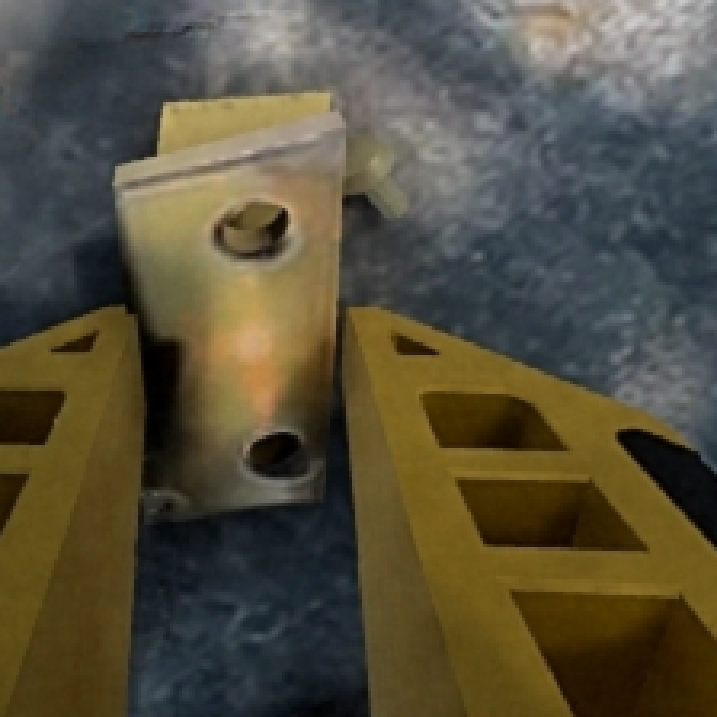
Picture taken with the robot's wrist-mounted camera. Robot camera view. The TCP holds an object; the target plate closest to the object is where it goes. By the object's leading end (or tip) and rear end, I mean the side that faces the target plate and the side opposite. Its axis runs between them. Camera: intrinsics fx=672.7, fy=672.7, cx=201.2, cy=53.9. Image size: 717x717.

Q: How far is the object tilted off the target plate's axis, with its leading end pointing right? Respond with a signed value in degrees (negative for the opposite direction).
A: 5

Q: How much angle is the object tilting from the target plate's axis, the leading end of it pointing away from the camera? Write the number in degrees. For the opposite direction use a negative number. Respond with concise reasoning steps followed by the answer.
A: If it were straight, the object would be seen about 24° from end-on
It's seen about 48° from end-on
Its rear end leans 48 - 24 = 24° farther from the camera, so its leading end points closer to the camera
Final answer: -24
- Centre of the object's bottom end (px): [228, 336]
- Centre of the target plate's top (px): [221, 298]
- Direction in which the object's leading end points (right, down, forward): [-0.02, -0.42, 0.91]
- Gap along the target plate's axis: 15.3 mm
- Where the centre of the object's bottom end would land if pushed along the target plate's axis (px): [220, 295]
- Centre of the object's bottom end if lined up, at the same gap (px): [229, 339]
